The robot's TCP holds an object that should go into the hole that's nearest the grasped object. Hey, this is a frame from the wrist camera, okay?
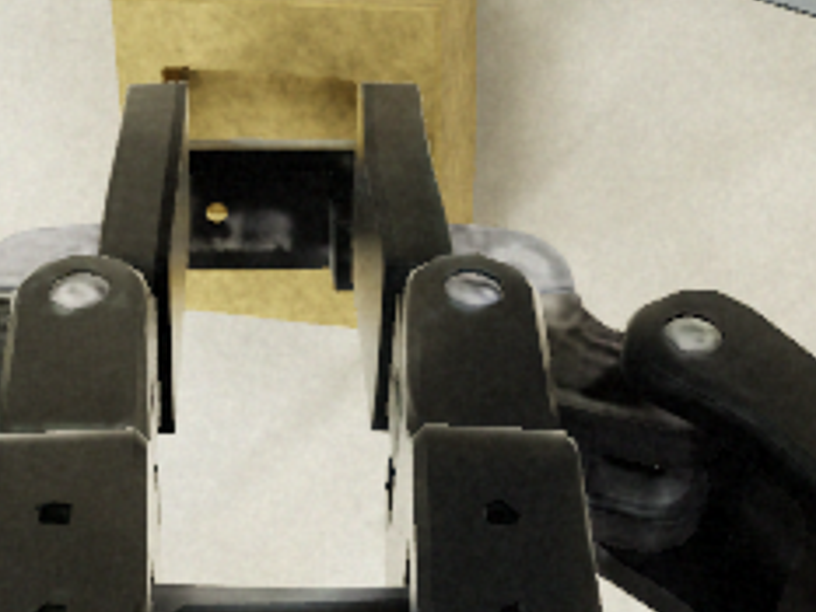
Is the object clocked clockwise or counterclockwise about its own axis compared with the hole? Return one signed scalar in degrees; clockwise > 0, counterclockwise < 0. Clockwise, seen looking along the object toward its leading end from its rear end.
2

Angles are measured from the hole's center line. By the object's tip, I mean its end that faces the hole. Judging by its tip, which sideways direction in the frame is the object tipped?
Left

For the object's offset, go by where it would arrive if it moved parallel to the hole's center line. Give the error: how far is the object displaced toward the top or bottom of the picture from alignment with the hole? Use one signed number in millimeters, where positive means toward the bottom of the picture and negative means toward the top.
+2.1 mm

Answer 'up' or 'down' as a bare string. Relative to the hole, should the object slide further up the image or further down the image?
up
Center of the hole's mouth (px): [260, 146]
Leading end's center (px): [269, 202]
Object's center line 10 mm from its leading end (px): [270, 234]
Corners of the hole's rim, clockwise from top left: [161, 66], [357, 77], [360, 227], [172, 210]
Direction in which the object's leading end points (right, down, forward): [-0.01, -0.40, 0.92]
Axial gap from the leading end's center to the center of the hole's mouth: 12.3 mm
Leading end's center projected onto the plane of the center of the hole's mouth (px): [297, 166]
